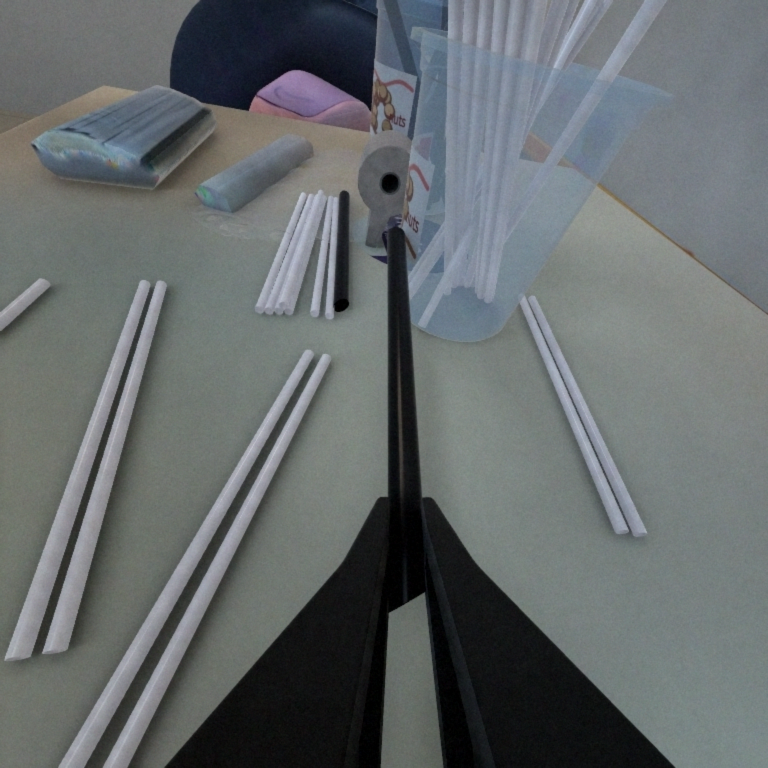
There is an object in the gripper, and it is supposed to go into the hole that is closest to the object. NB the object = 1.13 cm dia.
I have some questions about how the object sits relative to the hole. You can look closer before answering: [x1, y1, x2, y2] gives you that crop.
[310, 160, 470, 320]
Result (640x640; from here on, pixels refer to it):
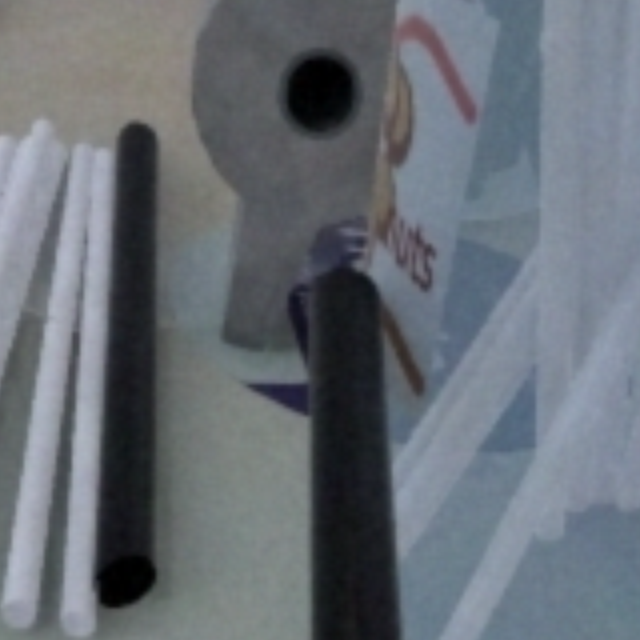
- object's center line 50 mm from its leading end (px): (351, 486)
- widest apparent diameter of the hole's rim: 76 px
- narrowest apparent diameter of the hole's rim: 68 px
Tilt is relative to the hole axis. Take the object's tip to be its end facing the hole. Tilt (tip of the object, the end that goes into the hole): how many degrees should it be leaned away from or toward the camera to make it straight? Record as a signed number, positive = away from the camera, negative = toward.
2°
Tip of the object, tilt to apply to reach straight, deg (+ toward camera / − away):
-2°
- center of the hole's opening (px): (320, 94)
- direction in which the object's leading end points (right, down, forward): [0.01, -0.77, 0.64]
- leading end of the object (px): (345, 302)
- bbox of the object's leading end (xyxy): [309, 268, 380, 336]
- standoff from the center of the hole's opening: 93 mm
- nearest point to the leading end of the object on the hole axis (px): (324, 305)
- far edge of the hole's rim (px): (321, 132)
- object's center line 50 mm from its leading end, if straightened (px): (352, 472)
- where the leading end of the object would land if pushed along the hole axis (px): (336, 93)
